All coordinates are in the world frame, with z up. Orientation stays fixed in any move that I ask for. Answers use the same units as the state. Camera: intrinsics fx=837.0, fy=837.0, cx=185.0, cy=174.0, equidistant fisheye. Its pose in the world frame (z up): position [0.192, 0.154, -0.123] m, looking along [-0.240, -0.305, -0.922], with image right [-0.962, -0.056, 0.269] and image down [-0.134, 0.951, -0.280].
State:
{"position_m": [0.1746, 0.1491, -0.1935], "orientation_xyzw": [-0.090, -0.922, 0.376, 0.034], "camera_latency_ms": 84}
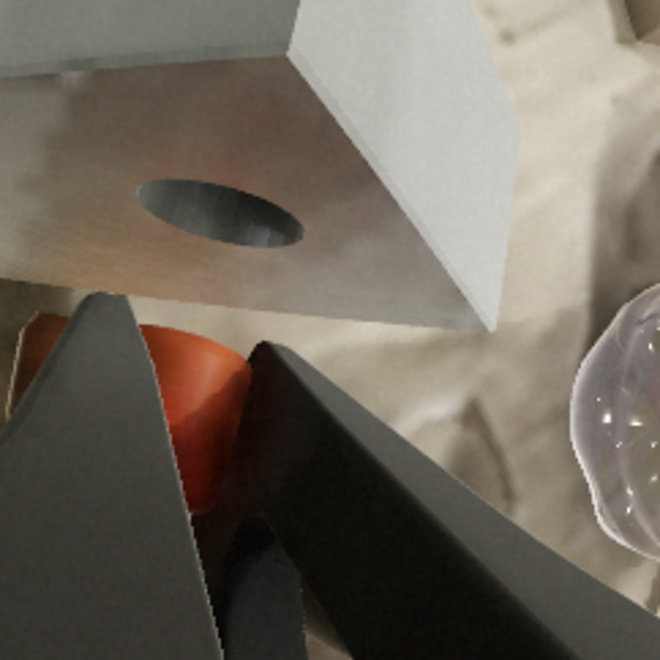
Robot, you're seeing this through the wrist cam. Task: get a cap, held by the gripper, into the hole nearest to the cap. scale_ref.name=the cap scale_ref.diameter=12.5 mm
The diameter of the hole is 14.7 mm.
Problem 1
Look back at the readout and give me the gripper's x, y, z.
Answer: [0.1746, 0.1491, -0.1935]
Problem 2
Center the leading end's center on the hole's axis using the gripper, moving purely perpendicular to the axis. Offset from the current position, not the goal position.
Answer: [0.0004, -0.0001, 0.0025]
